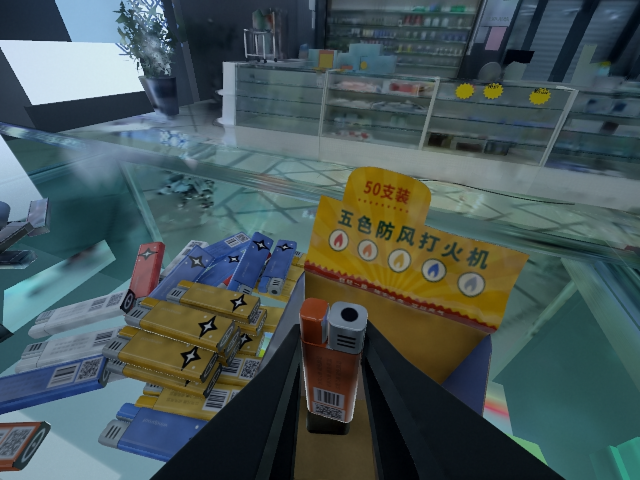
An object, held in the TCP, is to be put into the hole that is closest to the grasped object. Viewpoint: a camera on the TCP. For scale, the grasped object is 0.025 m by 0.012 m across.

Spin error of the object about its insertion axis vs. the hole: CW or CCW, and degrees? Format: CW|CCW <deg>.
CW 13
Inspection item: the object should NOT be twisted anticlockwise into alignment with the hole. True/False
False
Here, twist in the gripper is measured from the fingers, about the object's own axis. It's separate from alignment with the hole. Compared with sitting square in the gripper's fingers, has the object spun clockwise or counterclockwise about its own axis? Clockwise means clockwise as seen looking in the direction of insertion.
Clockwise
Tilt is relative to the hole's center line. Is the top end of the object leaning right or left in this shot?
Left.
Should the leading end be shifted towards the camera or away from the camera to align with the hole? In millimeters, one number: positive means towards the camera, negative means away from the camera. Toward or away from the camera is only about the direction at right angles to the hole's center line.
0
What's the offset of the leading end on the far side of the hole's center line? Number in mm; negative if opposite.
0
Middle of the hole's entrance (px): (328, 421)
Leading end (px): (330, 406)
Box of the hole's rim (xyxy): [305, 407, 350, 435]
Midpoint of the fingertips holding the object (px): (330, 332)
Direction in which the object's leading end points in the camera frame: [0.02, 0.80, 0.60]
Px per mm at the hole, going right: 1.7
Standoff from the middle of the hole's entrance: 21 mm
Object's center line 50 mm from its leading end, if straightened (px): (339, 358)
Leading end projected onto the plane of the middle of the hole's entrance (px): (328, 420)
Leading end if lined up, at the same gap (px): (330, 406)
